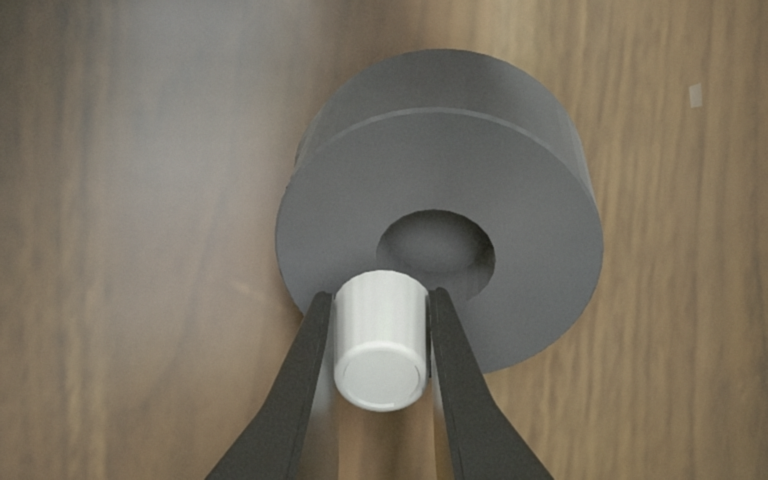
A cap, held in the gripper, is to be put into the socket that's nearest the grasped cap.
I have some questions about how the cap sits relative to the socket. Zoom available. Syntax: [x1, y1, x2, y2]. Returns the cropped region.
[220, 90, 610, 480]
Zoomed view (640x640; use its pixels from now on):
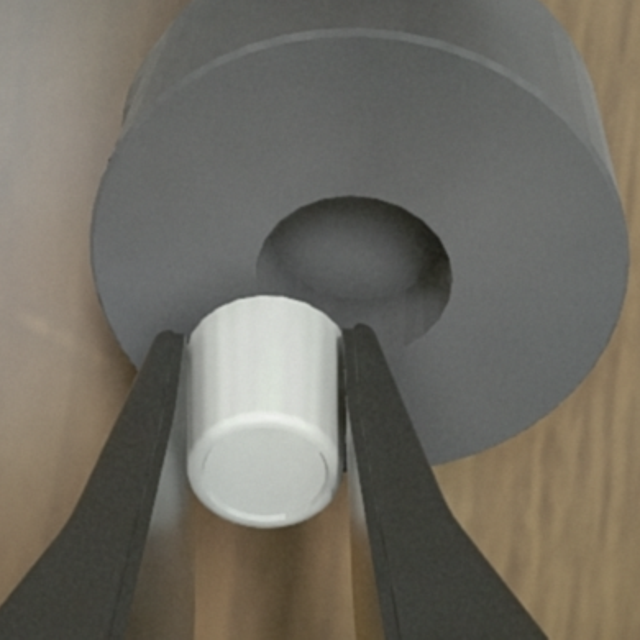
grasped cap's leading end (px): [267, 359]
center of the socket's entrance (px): [353, 279]
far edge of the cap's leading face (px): [261, 420]
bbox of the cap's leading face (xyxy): [185, 292, 350, 420]
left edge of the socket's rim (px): [255, 267]
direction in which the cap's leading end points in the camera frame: [0.01, -0.56, 0.83]
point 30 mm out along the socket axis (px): [335, 492]
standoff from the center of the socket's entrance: 2 mm
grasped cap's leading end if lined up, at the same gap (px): [352, 291]
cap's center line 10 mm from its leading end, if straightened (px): [257, 423]
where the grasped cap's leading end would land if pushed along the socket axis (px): [269, 347]
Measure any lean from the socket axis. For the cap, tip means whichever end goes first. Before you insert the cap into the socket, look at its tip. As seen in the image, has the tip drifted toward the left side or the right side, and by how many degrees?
The left side, 5 degrees
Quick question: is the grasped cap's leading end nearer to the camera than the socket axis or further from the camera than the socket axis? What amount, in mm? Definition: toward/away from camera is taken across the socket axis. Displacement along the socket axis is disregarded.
10 mm further
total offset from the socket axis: 13 mm
